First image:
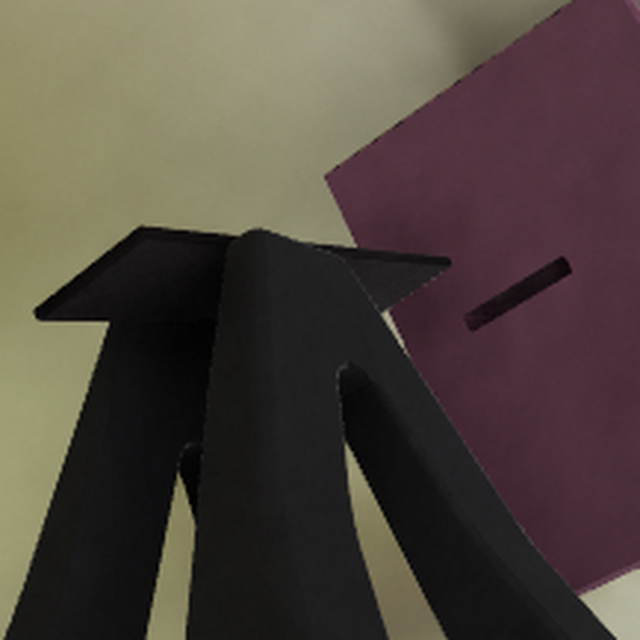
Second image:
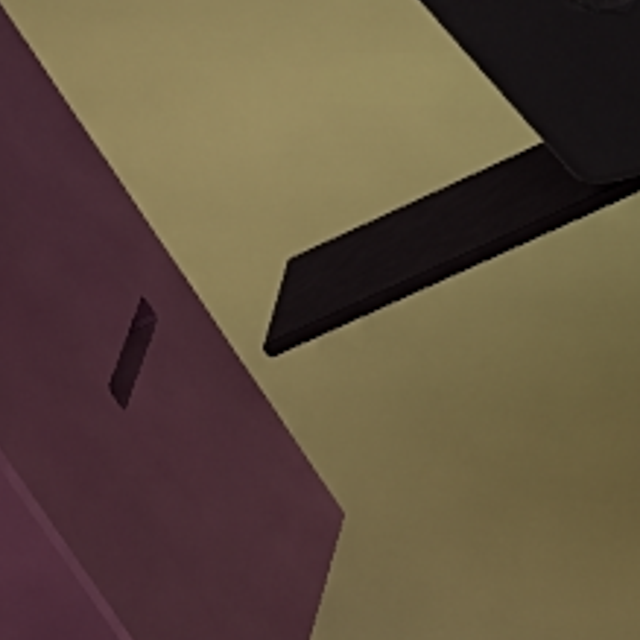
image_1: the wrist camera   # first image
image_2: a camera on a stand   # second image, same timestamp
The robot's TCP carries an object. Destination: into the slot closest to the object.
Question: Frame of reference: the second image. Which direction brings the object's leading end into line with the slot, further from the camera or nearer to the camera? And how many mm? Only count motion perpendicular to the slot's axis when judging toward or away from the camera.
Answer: 10.9 mm nearer
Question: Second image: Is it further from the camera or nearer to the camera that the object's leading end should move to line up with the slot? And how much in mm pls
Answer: 10.9 mm nearer
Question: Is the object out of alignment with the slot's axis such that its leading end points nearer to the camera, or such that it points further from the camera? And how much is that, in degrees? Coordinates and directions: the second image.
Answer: 0.2 degrees nearer
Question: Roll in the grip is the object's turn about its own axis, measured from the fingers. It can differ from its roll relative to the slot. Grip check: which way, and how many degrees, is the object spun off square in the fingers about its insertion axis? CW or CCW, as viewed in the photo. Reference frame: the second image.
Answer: CCW 6.2°
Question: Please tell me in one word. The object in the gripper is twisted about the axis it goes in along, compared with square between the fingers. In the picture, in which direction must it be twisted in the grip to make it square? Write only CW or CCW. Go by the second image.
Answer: CW
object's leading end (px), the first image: [406, 291]
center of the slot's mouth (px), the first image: [516, 294]
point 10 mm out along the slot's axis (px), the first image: [481, 294]
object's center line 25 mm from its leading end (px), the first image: [294, 285]
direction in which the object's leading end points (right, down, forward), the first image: [0.55, 0.11, 0.83]
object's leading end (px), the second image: [277, 309]
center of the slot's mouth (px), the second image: [133, 352]
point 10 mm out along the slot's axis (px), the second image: [237, 301]
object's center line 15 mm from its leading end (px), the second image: [435, 237]
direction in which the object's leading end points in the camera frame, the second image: [-0.85, 0.39, 0.36]
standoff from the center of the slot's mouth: 8.6 mm
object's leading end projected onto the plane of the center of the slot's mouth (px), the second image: [190, 351]
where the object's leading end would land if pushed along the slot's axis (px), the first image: [438, 291]
